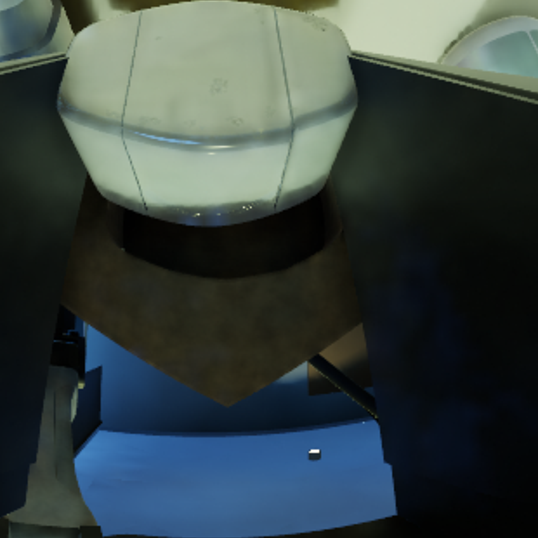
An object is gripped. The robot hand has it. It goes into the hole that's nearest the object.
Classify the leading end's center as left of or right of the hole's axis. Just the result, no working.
Left
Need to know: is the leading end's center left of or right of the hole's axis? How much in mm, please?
Left, 3 mm
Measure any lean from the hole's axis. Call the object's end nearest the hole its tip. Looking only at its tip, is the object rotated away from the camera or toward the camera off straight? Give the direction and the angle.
Toward the camera, 6°
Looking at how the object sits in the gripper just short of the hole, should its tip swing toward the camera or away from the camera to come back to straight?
Its tip should swing 6° away from the camera.
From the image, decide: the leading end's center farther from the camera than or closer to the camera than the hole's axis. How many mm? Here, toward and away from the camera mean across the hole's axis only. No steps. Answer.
Farther, 8 mm
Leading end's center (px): [210, 153]
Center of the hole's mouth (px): [225, 198]
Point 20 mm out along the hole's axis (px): [228, 157]
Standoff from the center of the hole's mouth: 4 mm
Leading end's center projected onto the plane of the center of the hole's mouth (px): [210, 161]
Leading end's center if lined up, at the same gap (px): [226, 192]
